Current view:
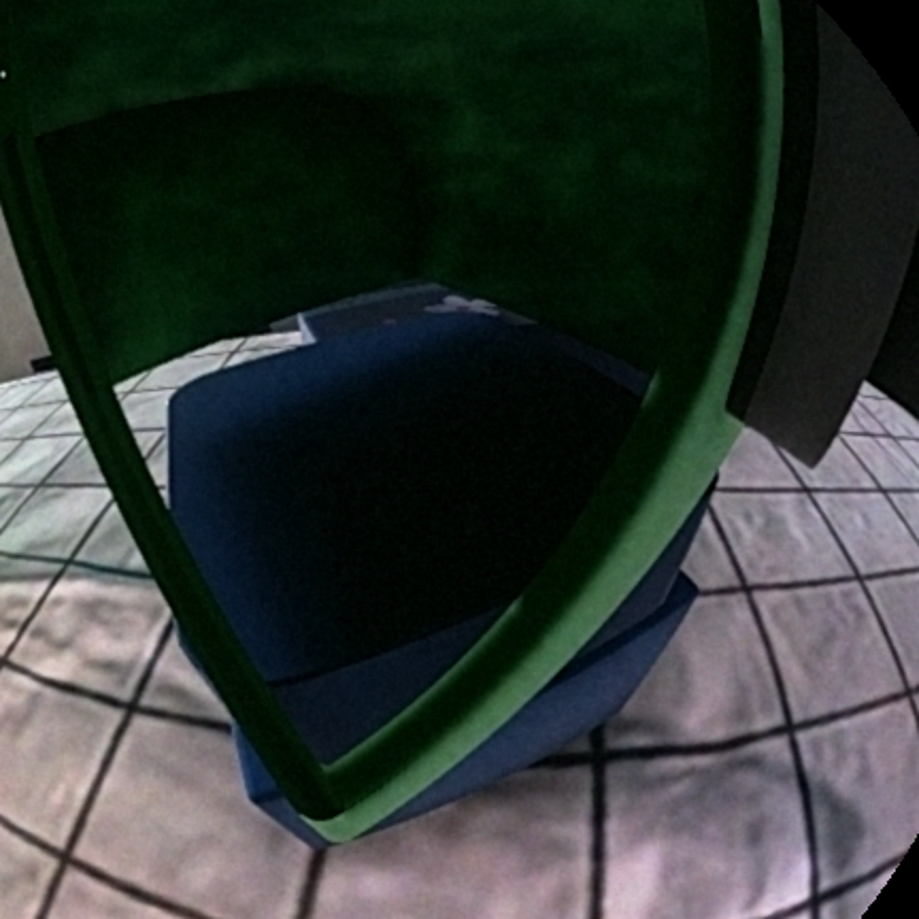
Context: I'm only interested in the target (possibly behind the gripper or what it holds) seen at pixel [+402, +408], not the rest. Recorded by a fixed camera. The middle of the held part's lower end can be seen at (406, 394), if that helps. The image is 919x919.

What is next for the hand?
Tilt the held part's back end 4° left and 4° away from the camera, pivoting on its leading end. Twist it 17° clockwise, as seen from its back end. Move the held part 1 mm left and 4 mm away from the camera. Then slide it straight on.

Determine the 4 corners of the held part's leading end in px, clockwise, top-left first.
(85, 395), (417, 274), (745, 425), (334, 850)

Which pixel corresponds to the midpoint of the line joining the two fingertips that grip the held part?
(445, 223)

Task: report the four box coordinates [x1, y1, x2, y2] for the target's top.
[163, 304, 749, 717]

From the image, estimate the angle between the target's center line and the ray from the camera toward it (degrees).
60

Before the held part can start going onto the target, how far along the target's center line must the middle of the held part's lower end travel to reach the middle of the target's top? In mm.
4 mm

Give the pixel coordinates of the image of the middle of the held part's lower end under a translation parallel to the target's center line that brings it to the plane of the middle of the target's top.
(409, 424)

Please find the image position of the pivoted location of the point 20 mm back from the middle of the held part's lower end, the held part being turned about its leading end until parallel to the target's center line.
(387, 212)

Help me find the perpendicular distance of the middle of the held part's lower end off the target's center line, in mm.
4
